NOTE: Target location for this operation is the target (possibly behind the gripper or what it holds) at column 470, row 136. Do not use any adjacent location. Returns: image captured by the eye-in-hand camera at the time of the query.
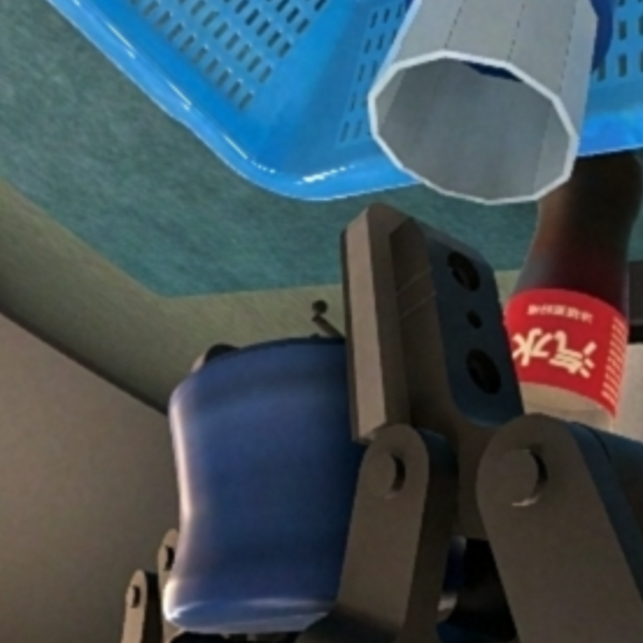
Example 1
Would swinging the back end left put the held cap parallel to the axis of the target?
yes

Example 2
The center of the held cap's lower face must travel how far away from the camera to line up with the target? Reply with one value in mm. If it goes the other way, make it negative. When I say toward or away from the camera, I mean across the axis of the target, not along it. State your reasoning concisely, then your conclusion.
Leading end at [301, 394], target at [470, 136]
Gap along the axis ≈ 48.1 mm
Pushed straight on, it lands at [387, 178]
Its miss has a component of 68.0 px away from the camera
Scale that way ≈ 3.24 px/mm
Offset = 68.0 / 3.24 = 21.0 mm
=> -21.0

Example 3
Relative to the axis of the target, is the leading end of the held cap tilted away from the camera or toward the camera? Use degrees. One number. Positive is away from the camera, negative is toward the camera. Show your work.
If it were straight, the held cap would be seen about 75° from end-on
It's seen about 66° from end-on
Its back end leans 75 - 66 = 9° toward the camera, so its leading end points away from the camera
=> 9

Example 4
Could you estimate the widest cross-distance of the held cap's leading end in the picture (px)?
239

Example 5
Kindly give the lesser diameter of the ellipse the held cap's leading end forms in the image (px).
98

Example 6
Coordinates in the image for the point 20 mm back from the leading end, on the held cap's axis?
[313, 507]

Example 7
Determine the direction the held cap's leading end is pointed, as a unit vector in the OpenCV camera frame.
[-0.13, -0.83, 0.54]

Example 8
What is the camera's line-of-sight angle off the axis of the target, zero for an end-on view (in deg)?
48
